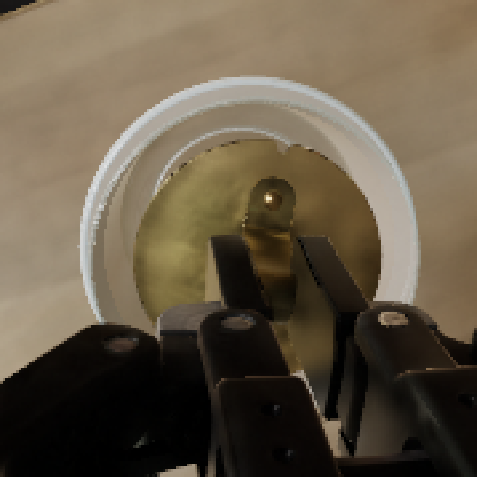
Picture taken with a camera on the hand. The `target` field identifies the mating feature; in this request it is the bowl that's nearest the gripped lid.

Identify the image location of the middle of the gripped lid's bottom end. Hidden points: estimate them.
(258, 262)
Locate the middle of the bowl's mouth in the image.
(256, 267)
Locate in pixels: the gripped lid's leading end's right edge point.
(380, 263)
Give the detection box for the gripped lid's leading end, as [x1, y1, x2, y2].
[133, 138, 380, 376]
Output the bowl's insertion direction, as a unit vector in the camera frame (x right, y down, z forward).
[0.09, -0.15, 0.98]
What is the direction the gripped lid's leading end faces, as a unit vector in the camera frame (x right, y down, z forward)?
[0.11, -0.18, 0.98]
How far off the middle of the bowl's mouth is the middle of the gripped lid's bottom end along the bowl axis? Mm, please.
Hard to tell from this far: roughly 0 to 21 mm. A closer look would help.
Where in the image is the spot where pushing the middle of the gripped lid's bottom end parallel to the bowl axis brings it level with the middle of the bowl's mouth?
(254, 250)
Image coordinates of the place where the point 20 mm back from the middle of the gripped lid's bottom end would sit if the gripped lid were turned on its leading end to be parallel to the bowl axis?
(266, 284)
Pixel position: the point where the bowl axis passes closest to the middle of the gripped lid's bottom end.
(260, 280)
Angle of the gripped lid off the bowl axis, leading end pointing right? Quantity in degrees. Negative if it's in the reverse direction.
1.2
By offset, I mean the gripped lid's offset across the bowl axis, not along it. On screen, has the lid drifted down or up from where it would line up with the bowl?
Up
